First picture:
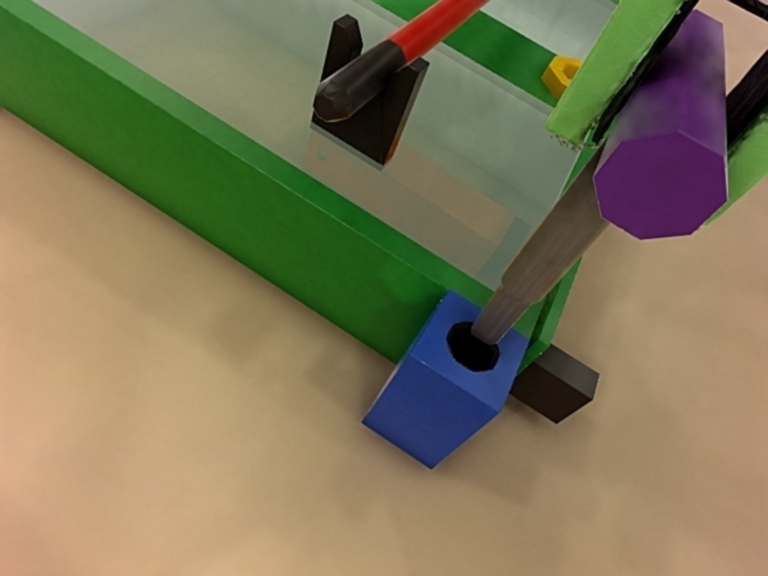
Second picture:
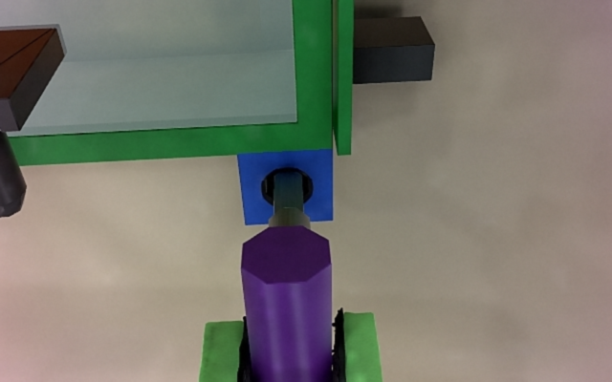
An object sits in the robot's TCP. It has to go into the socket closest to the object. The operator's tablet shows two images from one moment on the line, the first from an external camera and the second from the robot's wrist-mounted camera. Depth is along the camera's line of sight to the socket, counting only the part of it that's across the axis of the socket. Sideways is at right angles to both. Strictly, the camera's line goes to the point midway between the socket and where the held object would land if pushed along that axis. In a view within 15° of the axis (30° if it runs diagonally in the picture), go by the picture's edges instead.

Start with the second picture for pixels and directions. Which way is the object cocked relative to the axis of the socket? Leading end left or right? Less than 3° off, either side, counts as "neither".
neither

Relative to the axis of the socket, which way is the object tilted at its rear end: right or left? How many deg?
Left, 1°

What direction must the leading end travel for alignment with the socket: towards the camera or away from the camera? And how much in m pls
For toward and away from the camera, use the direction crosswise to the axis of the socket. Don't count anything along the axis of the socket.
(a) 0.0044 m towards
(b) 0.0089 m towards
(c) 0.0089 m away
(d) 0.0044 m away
d

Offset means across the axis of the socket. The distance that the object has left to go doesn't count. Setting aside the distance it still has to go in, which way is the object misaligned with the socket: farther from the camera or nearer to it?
Nearer

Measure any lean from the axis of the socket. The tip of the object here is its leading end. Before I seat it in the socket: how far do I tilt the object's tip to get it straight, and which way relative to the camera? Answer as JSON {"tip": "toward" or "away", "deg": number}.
{"tip": "toward", "deg": 3}

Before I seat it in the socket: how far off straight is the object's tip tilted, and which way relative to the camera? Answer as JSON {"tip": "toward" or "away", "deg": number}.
{"tip": "away", "deg": 3}
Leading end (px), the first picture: (483, 332)
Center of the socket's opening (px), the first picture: (473, 346)
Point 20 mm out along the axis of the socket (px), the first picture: (507, 306)
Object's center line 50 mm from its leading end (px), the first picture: (590, 202)
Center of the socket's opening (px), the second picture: (287, 188)
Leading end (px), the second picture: (288, 180)
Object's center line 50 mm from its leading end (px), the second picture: (291, 298)
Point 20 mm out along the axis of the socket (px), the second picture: (288, 231)
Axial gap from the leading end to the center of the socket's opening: 0.0018 m
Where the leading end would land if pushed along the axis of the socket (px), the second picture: (288, 176)
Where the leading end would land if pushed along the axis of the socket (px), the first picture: (480, 336)
